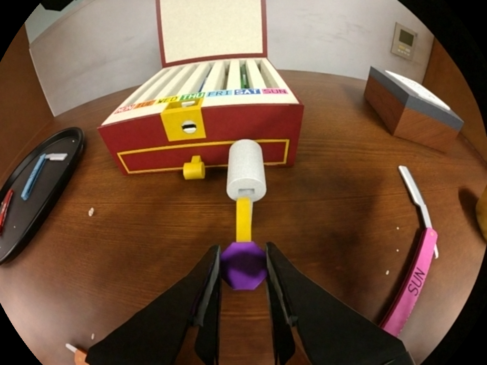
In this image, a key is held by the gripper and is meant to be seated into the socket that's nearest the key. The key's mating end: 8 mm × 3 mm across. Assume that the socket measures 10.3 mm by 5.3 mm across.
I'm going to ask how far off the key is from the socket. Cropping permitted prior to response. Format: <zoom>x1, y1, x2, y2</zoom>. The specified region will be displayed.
<zoom>210, 160, 310, 260</zoom>
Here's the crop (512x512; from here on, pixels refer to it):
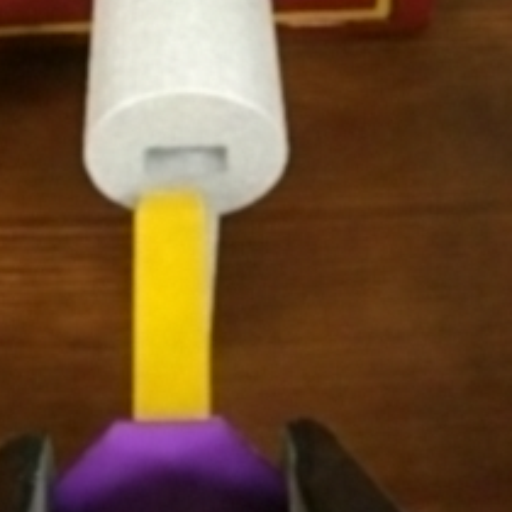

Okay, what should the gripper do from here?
Swing the key's back end 13 deg nearer to the camera, pivoting on its leading end. Roll it 6 deg clockwise, as seen from its back end. Move the key 2 mm to the right. Then push it straight in.

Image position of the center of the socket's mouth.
[186, 160]

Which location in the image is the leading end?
[170, 193]

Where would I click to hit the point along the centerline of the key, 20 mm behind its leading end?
[172, 358]

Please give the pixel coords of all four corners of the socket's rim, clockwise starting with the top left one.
[142, 147], [228, 145], [228, 172], [144, 175]

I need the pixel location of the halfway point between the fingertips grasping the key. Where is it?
[167, 480]

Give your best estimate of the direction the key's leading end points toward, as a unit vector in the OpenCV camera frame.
[-0.01, -0.88, 0.47]

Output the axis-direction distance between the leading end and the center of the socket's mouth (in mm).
5

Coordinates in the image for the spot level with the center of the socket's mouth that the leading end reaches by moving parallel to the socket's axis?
[170, 160]

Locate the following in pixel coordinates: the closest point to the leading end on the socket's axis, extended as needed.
[186, 192]
